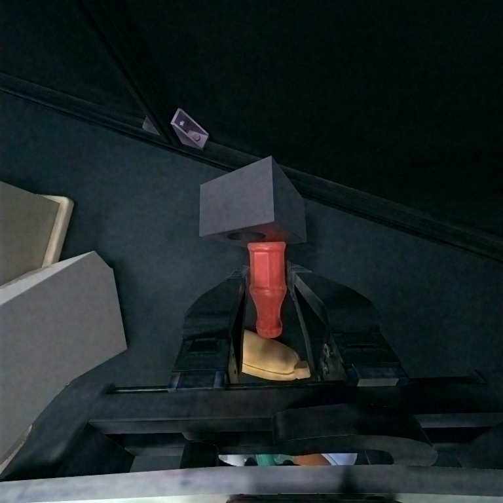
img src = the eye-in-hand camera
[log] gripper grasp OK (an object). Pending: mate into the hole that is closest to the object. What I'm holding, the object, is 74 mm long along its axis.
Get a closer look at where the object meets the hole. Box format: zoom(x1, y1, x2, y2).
zoom(180, 210, 340, 370)
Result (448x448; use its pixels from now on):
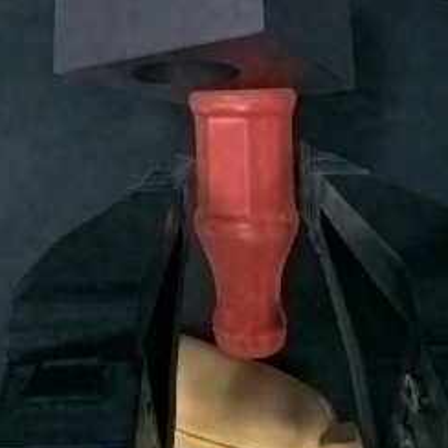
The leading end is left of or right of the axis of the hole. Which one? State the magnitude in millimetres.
16.1 mm right
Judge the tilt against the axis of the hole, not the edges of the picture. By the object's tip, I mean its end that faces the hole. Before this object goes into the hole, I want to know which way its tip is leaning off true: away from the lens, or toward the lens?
Toward the lens
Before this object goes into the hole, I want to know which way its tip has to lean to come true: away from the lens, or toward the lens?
Away from the lens
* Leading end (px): [242, 89]
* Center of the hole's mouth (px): [185, 74]
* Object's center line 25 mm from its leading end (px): [245, 176]
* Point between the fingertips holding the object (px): [243, 161]
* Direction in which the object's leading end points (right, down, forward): [-0.04, -1.00, -0.05]
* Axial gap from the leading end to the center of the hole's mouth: 5.1 mm
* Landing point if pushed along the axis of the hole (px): [241, 72]
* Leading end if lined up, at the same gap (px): [185, 91]
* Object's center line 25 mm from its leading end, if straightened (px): [245, 177]
